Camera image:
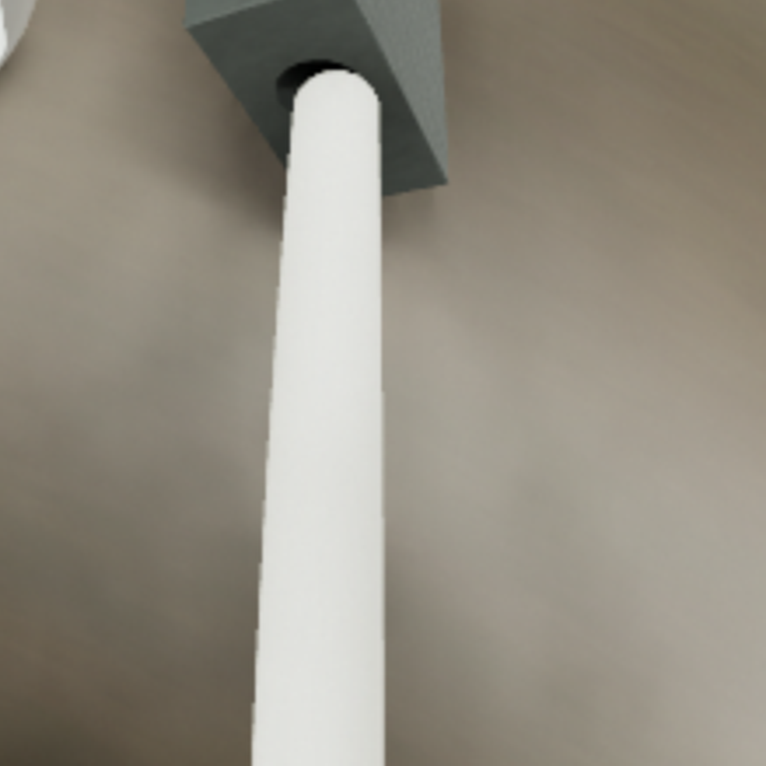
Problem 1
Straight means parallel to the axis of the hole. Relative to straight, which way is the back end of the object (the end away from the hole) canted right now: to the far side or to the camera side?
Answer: Camera side
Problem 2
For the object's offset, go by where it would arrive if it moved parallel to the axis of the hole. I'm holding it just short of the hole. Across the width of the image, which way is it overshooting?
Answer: To the right.
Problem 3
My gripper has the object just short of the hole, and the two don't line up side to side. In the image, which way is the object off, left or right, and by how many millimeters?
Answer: Right, 2.3 mm
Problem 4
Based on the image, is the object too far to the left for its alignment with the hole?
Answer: No
